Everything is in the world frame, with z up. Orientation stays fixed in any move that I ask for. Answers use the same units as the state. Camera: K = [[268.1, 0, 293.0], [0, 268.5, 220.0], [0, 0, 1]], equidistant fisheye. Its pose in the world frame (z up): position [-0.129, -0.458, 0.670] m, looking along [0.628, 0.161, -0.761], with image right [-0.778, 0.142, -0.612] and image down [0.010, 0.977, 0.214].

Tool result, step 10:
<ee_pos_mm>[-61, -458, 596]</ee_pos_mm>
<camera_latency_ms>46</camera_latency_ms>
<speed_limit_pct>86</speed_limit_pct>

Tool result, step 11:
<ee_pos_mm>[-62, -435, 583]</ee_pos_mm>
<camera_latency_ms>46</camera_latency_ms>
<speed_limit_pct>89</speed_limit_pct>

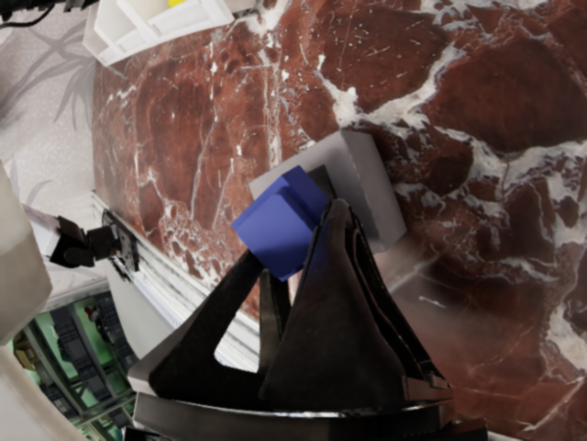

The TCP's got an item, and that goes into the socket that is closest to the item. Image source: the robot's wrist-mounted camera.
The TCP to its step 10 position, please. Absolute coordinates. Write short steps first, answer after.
Now at [-62, -435, 583]
Move by [1, -23, 13]
x: -62 + 1 = -61
y: -435 - 23 = -458
z: 583 + 13 = 596
Answer: [-61, -458, 596]
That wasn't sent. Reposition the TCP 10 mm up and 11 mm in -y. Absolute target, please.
[-62, -446, 593]
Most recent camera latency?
46 ms
